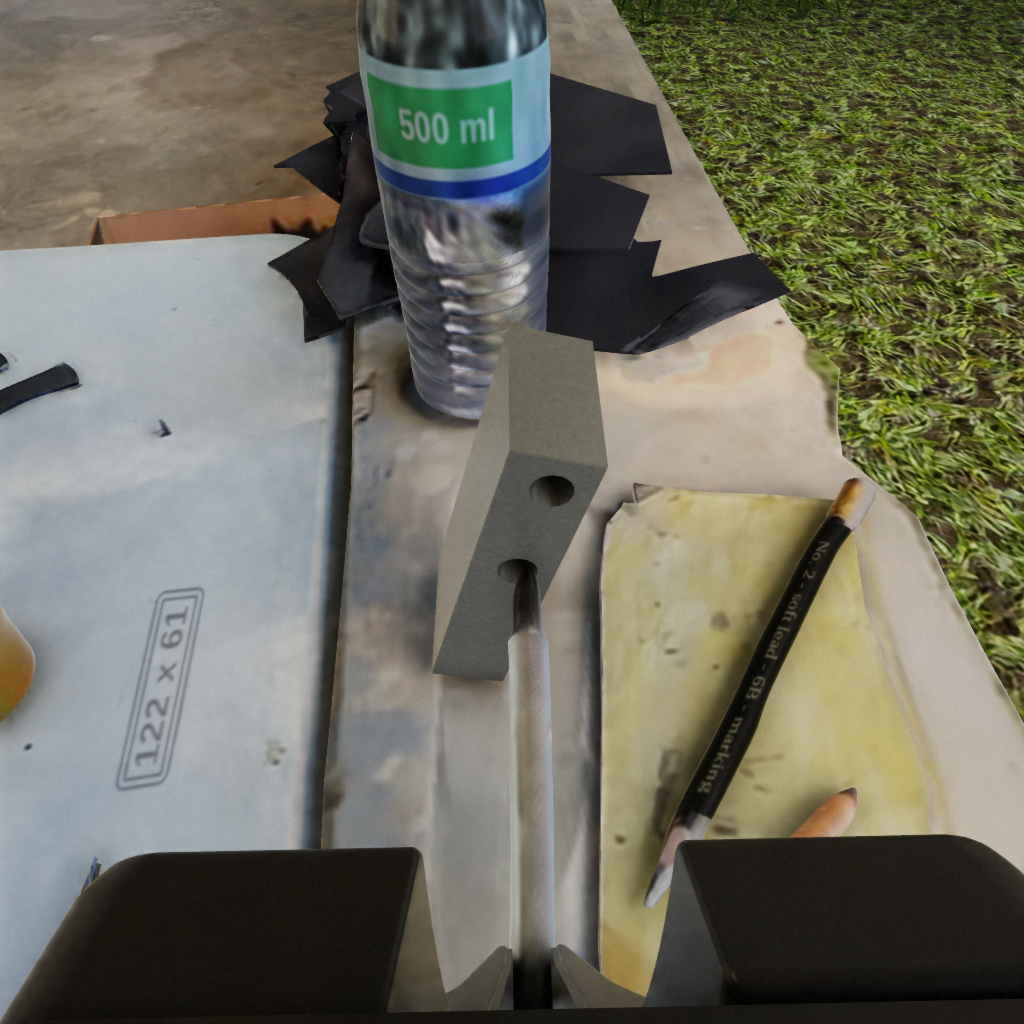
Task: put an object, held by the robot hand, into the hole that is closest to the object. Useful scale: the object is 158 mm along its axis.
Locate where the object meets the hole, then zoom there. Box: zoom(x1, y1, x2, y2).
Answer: zoom(460, 510, 620, 670)
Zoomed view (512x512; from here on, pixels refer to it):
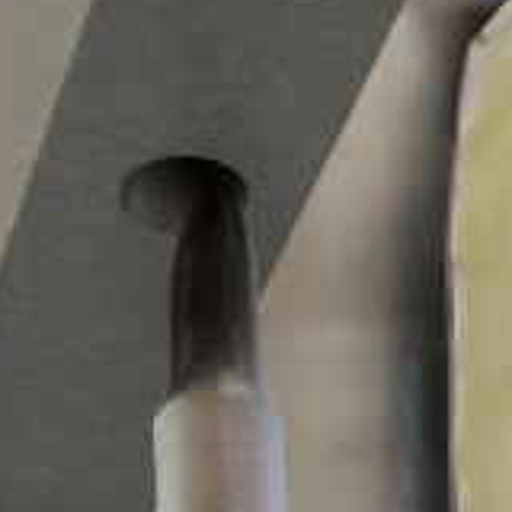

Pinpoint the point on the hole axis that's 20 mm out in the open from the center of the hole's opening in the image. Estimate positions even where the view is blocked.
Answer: (185, 399)

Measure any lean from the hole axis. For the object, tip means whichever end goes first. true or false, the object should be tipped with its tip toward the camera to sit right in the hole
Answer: true

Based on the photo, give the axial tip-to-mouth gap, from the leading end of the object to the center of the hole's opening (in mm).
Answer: 2

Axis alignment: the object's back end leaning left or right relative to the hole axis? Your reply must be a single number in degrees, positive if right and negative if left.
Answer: -1.1

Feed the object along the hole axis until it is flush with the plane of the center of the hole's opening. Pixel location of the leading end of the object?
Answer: (216, 180)

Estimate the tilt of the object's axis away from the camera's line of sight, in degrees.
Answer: 49.9

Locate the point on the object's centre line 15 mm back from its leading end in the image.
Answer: (217, 342)

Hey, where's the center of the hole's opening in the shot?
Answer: (182, 196)

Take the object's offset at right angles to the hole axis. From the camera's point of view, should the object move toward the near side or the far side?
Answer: Toward the far side.

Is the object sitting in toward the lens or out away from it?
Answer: in

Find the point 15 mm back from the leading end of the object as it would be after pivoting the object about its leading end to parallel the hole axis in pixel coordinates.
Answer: (221, 349)
